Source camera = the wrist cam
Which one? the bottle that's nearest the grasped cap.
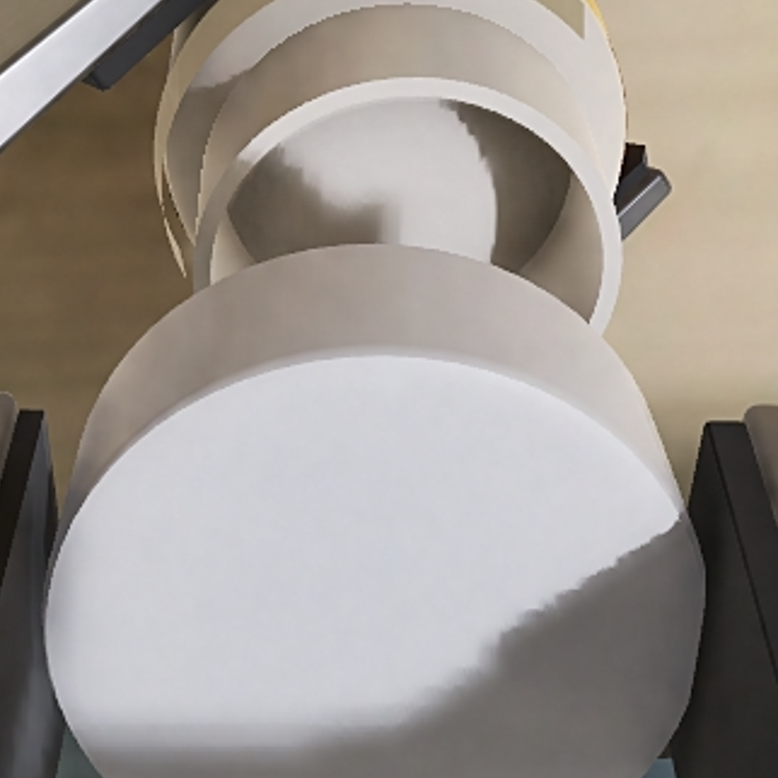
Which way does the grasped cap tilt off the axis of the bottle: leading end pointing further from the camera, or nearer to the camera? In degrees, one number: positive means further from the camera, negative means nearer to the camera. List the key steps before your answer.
If it were straight, the grasped cap would be seen about 40° from end-on
It's seen about 32° from end-on
Its tail end leans 40 - 32 = 8° nearer to the camera, so its leading end points further from the camera
Answer: 8
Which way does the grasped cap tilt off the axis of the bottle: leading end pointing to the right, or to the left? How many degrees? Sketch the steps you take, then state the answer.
Leading end at (368,520)
10 mm back along its center line: (371,584)
If it were straight, that would be at (371,597)
The difference has a component of 1.0 px to the right
At about 11.96 px/mm, that's 1.0 / 11.96 = 0.1 mm
Its tail end leans asin(0.1 / 10) = 1° that way, so its leading end points to the left
Answer: left, 1°
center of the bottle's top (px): (406,280)
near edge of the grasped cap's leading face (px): (348,244)
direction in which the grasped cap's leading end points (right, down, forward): [0.00, -0.52, 0.86]
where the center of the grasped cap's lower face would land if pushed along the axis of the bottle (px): (359,280)
